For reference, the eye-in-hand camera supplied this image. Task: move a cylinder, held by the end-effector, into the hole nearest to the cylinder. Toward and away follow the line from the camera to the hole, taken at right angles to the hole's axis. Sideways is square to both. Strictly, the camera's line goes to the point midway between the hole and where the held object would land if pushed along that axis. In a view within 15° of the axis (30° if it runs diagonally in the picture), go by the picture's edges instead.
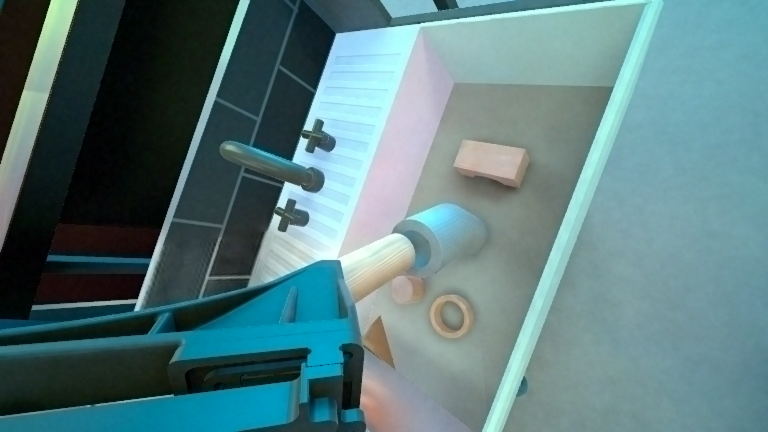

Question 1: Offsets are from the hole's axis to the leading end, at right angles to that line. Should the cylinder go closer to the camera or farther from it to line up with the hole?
Closer

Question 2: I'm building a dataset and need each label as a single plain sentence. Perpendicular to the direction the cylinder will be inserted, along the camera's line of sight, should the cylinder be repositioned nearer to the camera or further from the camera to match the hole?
It should be repositioned nearer to the camera.

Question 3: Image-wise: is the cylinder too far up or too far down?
Too far up

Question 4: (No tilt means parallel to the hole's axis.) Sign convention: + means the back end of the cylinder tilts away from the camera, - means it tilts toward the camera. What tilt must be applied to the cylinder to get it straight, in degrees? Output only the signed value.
+2.5
